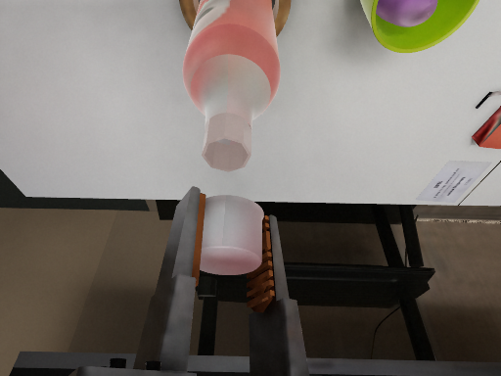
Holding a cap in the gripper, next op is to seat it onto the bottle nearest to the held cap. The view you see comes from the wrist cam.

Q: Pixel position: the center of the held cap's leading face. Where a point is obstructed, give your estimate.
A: (228, 214)
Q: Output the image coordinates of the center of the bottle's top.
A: (226, 155)
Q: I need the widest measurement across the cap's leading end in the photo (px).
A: 71
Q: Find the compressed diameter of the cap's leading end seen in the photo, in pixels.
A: 36
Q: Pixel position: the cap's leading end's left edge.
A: (192, 212)
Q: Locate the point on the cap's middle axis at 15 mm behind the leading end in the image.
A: (226, 246)
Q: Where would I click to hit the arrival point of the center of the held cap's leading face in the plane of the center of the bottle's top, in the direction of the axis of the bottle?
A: (231, 165)
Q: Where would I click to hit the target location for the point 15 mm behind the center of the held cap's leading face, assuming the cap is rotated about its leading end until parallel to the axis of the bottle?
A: (226, 245)
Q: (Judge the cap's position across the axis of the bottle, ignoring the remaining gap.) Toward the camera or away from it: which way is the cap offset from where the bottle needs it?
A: Away
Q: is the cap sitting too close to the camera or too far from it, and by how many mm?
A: too far from the camera, 6.9 mm
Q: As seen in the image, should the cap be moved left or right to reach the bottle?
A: Left
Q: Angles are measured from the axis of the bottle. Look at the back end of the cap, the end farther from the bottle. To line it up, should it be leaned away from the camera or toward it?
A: Toward it
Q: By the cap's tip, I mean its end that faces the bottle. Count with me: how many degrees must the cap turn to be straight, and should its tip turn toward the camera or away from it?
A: 3.6 degrees, away from the camera.
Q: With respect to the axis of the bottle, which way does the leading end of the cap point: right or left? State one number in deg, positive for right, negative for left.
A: 0.3
